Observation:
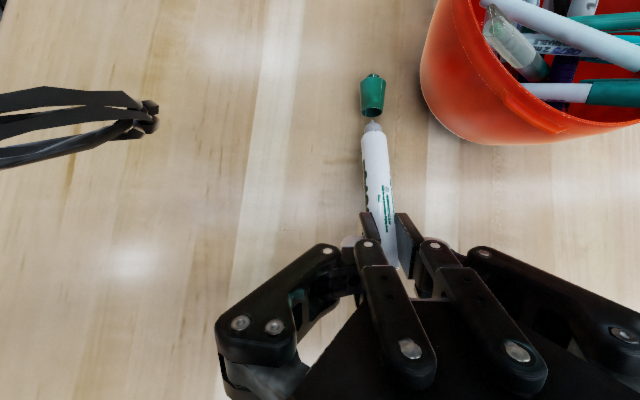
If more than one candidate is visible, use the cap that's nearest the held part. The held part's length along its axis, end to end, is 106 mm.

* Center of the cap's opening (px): [371, 112]
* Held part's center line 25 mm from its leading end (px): [374, 149]
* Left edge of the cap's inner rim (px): [362, 112]
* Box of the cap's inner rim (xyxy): [362, 107, 381, 116]
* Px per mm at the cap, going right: 1.4
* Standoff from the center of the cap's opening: 4.5 mm
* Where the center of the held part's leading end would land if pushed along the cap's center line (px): [372, 114]
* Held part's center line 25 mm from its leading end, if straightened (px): [371, 153]

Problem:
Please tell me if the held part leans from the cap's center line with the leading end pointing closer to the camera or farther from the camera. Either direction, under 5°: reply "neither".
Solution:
Farther

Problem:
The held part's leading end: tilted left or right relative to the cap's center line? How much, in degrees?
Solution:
5.2° left

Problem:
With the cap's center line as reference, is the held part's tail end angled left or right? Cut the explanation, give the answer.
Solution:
Right
